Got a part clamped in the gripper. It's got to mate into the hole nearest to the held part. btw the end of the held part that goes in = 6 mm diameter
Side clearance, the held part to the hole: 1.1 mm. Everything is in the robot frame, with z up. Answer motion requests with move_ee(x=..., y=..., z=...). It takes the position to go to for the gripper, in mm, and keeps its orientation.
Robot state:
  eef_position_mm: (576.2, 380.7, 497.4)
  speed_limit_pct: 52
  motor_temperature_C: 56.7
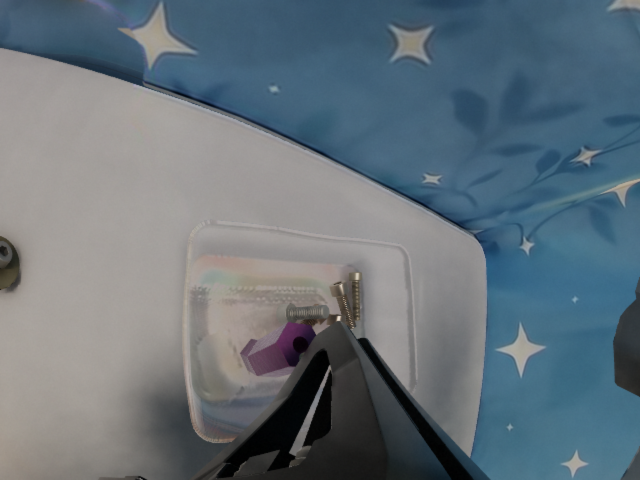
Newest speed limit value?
52%
